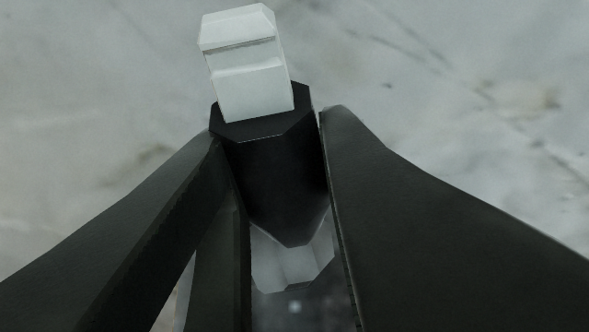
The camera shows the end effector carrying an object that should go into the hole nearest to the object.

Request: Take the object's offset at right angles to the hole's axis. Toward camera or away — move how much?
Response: 2.2 mm toward the camera.
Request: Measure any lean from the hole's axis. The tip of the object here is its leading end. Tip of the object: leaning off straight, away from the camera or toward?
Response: Toward
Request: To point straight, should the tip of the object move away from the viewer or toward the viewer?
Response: away
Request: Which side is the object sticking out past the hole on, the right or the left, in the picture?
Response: right
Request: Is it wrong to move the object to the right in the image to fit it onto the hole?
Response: Yes
